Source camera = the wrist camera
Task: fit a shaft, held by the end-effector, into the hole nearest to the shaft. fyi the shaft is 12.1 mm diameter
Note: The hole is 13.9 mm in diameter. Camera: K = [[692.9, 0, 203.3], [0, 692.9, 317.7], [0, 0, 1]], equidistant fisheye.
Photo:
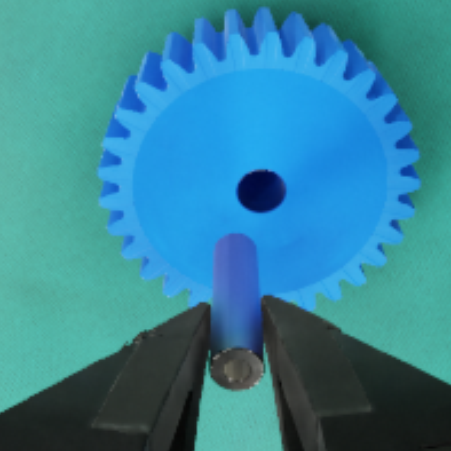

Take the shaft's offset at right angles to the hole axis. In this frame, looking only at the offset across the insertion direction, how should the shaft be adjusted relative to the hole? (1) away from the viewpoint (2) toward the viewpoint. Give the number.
2

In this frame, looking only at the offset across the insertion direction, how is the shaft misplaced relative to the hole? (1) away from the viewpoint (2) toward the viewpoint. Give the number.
1

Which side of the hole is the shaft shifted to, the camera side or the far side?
The far side, 8 mm.

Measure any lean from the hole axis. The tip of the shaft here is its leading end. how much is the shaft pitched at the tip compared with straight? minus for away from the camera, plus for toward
-4°

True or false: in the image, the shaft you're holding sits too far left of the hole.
True
